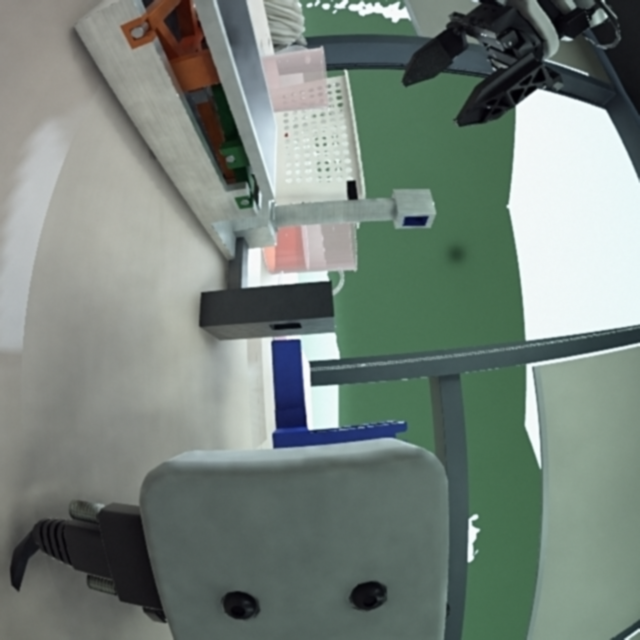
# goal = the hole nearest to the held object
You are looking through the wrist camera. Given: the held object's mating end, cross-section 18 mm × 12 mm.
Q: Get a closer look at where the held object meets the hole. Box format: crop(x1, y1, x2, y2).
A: crop(190, 290, 360, 460)
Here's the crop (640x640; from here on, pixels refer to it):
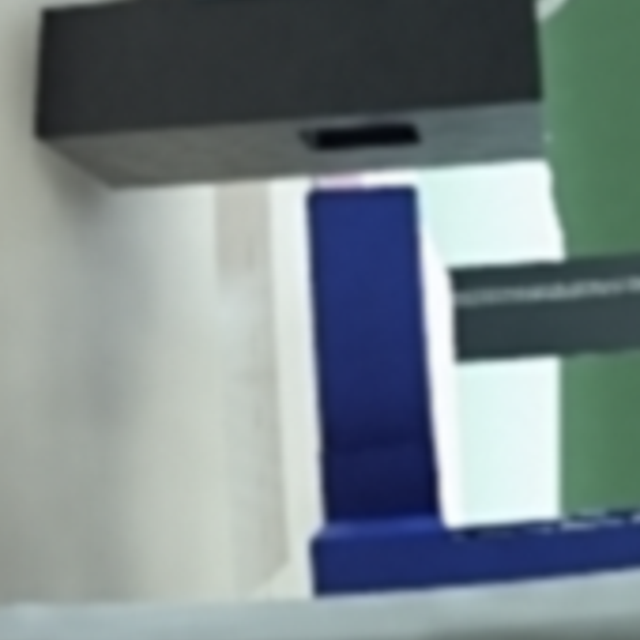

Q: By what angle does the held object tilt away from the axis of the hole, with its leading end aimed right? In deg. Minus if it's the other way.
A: -1

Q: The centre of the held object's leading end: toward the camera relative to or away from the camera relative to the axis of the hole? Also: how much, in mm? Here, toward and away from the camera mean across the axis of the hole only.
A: Can't tell exactly from this view: somewhere between 7.0 mm toward and 3.0 mm away. I'd look again from closer, or from another side.

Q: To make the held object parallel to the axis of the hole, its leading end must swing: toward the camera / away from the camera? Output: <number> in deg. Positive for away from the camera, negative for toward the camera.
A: 1

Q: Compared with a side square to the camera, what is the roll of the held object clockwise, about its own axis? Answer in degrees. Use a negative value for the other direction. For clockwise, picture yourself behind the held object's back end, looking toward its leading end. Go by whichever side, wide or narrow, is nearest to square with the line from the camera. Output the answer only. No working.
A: -1
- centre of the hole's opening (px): (360, 137)
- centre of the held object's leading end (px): (361, 192)
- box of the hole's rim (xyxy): [294, 122, 422, 152]
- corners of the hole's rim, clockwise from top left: (294, 130), (413, 122), (422, 144), (310, 152)
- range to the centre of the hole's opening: 19.9 cm
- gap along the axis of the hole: 9.2 mm
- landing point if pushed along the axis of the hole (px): (360, 137)
